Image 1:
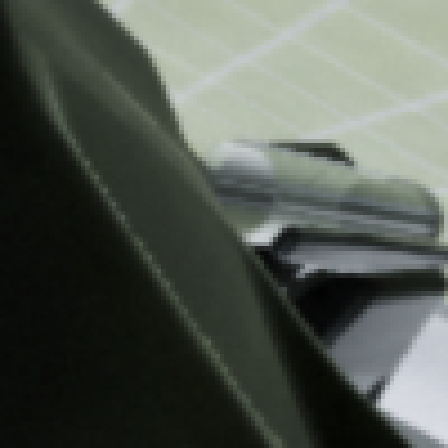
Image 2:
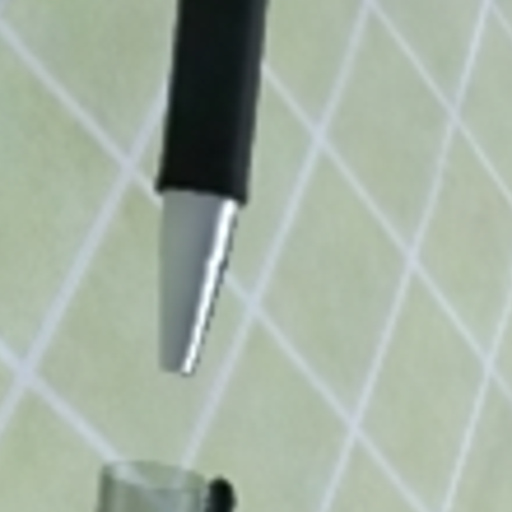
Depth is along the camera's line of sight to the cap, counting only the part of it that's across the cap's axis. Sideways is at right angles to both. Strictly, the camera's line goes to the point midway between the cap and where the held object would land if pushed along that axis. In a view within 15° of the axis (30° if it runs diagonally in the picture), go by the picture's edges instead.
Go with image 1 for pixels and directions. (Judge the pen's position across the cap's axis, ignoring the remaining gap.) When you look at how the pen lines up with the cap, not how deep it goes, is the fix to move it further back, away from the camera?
Yes

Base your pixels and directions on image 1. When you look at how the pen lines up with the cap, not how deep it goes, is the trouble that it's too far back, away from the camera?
No

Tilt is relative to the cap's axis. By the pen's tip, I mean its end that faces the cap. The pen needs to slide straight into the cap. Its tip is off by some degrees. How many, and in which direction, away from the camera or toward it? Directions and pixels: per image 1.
10 degrees, away from the camera.
